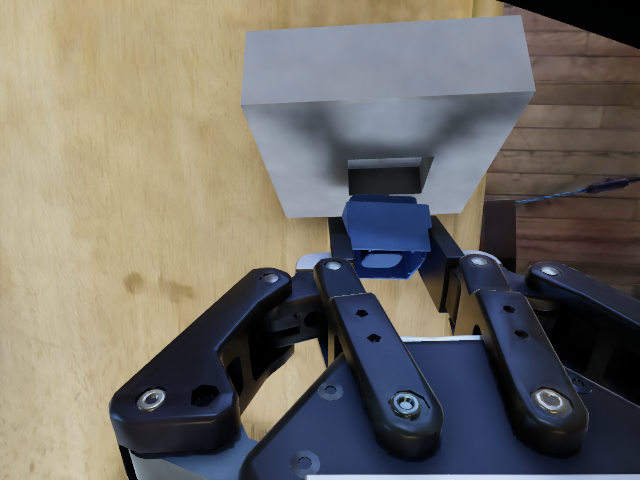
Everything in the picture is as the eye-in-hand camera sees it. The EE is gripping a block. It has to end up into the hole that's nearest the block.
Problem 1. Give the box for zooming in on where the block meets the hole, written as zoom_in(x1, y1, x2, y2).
zoom_in(290, 120, 510, 340)
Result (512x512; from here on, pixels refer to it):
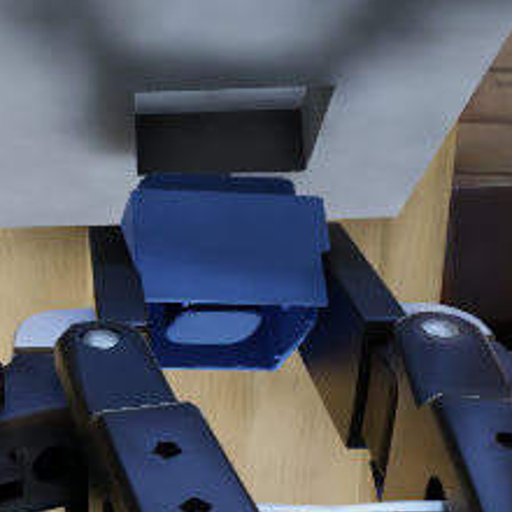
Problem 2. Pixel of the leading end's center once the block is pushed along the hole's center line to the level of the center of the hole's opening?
(199, 137)
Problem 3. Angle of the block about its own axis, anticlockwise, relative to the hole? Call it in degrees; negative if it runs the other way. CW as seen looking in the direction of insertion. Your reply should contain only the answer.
-11
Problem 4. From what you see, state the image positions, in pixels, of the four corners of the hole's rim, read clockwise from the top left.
(134, 92), (335, 85), (305, 171), (136, 176)
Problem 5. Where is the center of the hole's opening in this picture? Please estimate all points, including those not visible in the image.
(226, 135)
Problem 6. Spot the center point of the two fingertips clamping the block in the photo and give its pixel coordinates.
(209, 273)
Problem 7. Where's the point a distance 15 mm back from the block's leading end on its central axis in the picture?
(209, 290)
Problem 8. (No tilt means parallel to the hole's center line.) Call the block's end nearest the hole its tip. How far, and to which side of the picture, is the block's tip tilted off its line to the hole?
2° to the left
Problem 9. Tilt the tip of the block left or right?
Right
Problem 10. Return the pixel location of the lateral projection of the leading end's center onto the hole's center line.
(230, 210)
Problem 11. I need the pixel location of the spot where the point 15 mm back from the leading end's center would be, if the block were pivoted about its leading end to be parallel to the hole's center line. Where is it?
(206, 293)
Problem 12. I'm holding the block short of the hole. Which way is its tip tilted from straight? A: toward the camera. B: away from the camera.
B
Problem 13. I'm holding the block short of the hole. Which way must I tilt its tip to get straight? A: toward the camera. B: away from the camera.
A
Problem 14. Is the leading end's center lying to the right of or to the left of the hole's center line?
left
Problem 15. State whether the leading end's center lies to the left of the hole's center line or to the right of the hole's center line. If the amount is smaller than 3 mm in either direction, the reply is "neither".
left
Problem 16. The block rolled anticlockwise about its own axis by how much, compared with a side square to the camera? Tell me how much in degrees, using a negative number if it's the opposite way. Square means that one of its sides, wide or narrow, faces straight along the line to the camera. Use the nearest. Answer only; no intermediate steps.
-16
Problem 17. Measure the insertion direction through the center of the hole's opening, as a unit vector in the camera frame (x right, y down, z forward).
[0.00, -0.95, 0.32]
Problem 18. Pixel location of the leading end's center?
(202, 212)
